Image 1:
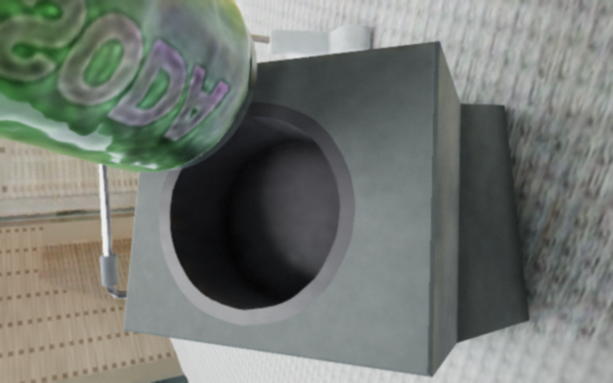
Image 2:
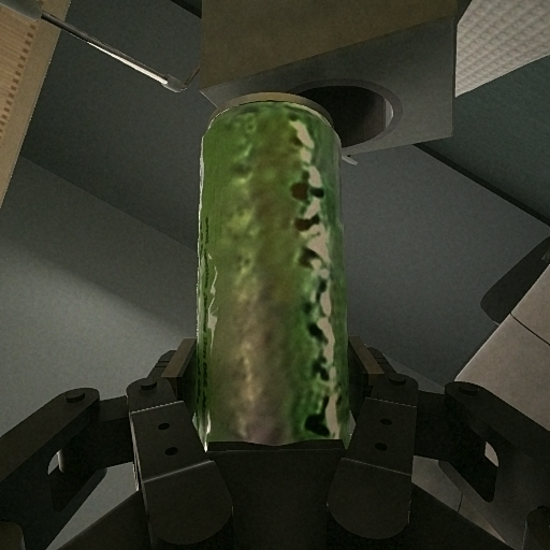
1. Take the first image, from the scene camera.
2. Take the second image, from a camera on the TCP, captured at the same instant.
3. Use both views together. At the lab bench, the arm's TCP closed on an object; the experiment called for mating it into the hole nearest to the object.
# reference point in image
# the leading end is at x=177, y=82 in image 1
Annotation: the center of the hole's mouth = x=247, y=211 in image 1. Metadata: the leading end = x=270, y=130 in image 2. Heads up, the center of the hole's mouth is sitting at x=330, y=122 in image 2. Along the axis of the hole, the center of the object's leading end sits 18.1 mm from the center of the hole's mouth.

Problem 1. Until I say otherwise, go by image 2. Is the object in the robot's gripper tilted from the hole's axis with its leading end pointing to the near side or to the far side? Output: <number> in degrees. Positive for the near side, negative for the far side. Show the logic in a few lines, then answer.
If it were straight, the object would be seen about 62° from end-on
It's seen about 61° from end-on
Its tail end leans 62 - 61 = 1° to the near side, so its leading end points to the far side
Answer: -1
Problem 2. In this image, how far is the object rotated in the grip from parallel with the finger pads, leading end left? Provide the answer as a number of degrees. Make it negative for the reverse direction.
0
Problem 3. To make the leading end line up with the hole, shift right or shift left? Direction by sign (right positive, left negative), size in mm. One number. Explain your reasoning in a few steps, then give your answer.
Leading end at x=270, y=130, hole at x=330, y=122
Gap along the axis ≈ 18.1 mm
Pushed straight in, it lands at x=271, y=90
Its miss has a component of 59.0 px left
Scale that way ≈ 2.19 px/mm
Offset = 59.0 / 2.19 = 26.9 mm
Answer: +26.9
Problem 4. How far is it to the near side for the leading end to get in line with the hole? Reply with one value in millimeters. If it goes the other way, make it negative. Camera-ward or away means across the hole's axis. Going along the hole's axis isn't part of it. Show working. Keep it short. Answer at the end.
Image 2: leading end at x=270, y=130, hole at x=330, y=122
Image 1: leading end at x=177, y=82, hole at x=247, y=211
Let g be the gap along the axis, d the offset away from image 2's camera, and s the offset to the right in image 2
s ≈ -26.9 mm
In image 2 it looks 1.5 mm out along the axis: 0.87 g + 0.48 d + 0.04 s = 1.5
In image 1 it looks -32.5 mm across the axis (down is positive): 0.98 d + 0.2 s = -32.5
Solving: g = 18.2 mm, d = -27.7 mm
Answer: -27.7
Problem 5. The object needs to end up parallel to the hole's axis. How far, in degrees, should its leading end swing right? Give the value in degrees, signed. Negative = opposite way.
+1
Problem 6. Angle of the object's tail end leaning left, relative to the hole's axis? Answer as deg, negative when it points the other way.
-1
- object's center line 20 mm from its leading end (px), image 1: x=128, y=54
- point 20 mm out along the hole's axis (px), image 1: x=209, y=203
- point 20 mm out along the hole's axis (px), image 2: x=330, y=161
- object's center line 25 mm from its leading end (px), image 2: x=271, y=188
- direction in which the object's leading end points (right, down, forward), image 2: [-0.01, -0.99, 0.14]
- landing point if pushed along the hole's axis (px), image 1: x=213, y=101
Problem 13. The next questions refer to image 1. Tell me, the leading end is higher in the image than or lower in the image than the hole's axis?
higher
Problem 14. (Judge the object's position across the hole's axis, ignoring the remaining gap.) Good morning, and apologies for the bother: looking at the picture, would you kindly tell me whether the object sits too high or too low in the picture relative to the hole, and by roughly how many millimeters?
Too high, by 28.0 mm
